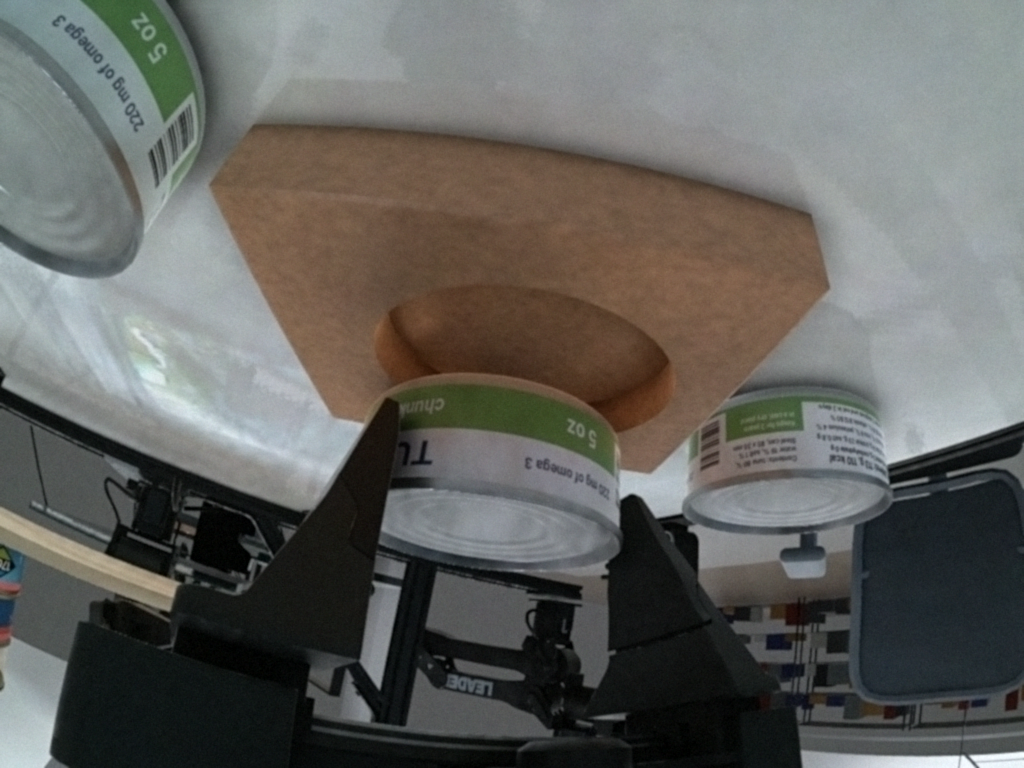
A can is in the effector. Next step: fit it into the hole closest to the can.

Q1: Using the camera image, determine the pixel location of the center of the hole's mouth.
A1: (521, 380)

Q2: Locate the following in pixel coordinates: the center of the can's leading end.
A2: (492, 438)

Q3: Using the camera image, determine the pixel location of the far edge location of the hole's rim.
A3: (509, 433)

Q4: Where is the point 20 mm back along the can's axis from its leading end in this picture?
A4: (485, 494)

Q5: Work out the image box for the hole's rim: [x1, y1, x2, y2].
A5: [373, 284, 675, 438]

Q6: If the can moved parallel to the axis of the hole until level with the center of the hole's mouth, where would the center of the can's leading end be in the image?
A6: (496, 419)

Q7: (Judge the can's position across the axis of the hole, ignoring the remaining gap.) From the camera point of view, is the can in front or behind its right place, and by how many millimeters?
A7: Behind, 31.4 mm

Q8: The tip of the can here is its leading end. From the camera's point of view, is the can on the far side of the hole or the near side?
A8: The far side

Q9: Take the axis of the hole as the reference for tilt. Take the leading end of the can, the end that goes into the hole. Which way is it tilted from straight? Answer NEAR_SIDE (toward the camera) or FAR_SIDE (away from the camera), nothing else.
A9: FAR_SIDE

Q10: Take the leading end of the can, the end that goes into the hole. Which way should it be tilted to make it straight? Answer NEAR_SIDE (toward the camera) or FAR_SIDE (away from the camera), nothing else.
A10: NEAR_SIDE
